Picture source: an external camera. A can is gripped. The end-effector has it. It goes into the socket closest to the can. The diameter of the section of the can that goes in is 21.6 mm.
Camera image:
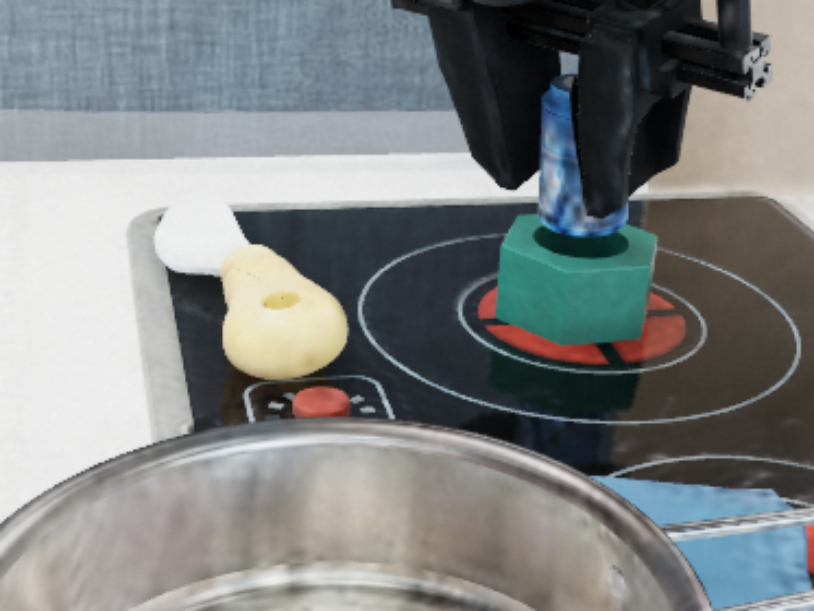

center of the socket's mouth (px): [581, 239]
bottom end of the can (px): [582, 220]
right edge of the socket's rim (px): [629, 244]
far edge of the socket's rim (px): [582, 222]
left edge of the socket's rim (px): [533, 234]
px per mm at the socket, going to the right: 4.1
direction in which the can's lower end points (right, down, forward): [-0.04, 0.92, 0.39]
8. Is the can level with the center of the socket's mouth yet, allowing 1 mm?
no
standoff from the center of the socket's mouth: 5.0 mm
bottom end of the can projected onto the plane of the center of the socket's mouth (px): [580, 239]
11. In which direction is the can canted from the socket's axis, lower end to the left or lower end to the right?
right
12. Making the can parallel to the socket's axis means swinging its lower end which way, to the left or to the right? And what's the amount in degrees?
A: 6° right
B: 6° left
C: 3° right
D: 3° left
D
